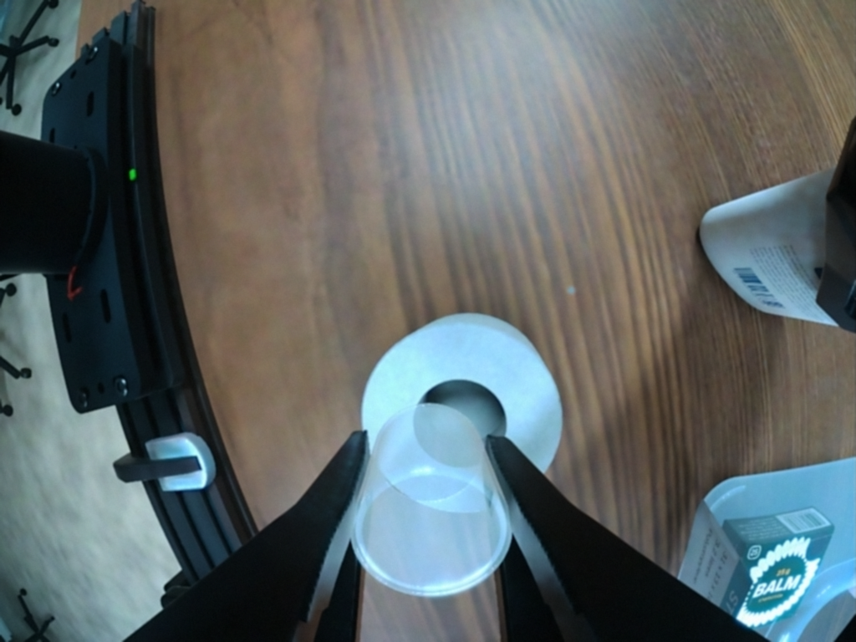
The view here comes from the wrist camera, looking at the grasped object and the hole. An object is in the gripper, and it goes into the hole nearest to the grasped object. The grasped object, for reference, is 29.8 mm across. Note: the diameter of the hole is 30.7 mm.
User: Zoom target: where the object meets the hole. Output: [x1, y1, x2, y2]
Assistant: [310, 350, 590, 630]
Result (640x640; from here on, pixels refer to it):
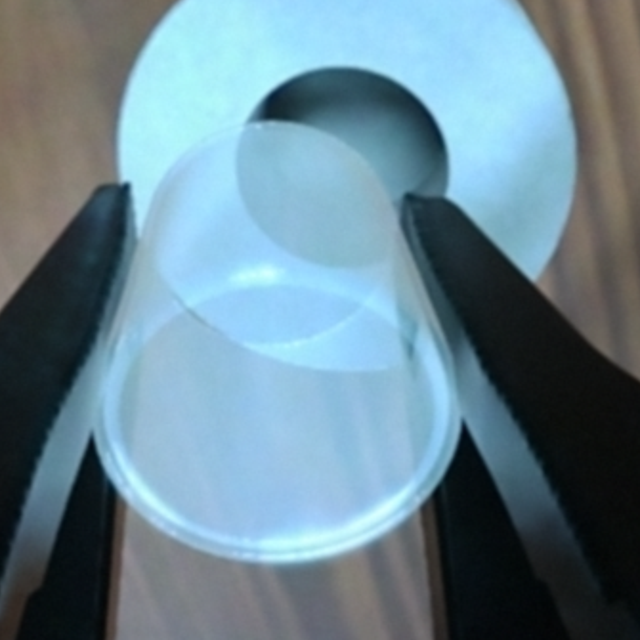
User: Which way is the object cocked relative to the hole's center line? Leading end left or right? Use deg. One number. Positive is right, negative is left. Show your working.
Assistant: Leading end at [271, 240]
30 mm back along its center line: [275, 362]
If it were straight, that would be at [218, 364]
The difference has a component of 52.9 px right
At about 11.09 px/mm, that's 52.9 / 11.09 = 4.8 mm
Its rear end leans asin(4.8 / 30) = 9° that way, so its leading end points left
=> -9
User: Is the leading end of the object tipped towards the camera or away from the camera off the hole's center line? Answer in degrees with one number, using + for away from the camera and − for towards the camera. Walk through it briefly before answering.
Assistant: Leading end at [271, 240]
30 mm back along its center line: [275, 362]
If it were straight, that would be at [218, 364]
The difference has a component of 18.5 px towards the camera
At about 9.16 px/mm, that's 18.5 / 9.16 = 2.0 mm
Its rear end leans asin(2.0 / 30) = 4° that way, so its leading end points away from the camera
=> 4
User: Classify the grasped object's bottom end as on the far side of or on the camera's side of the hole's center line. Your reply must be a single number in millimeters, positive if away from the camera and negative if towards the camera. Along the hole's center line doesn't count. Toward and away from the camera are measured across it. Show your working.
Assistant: Leading end at [271, 240], hole at [341, 170]
Gap along the axis ≈ 25.5 mm
Pushed straight in, it lands at [299, 172]
Its miss has a component of 14.9 px away from the camera
Scale that way ≈ 6.53 px/mm
Offset = 14.9 / 6.53 = 2.3 mm
=> 2.3
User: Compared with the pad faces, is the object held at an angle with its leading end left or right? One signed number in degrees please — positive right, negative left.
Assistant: 0
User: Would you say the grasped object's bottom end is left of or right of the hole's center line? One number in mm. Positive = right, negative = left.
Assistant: -5.7
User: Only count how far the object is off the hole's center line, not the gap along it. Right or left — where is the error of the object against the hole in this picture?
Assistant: Left
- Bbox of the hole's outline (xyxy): [235, 66, 449, 268]
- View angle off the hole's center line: 19°
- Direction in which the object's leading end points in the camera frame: [-0.01, -0.07, 1.00]
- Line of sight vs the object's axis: 22°
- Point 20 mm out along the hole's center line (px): [327, 222]
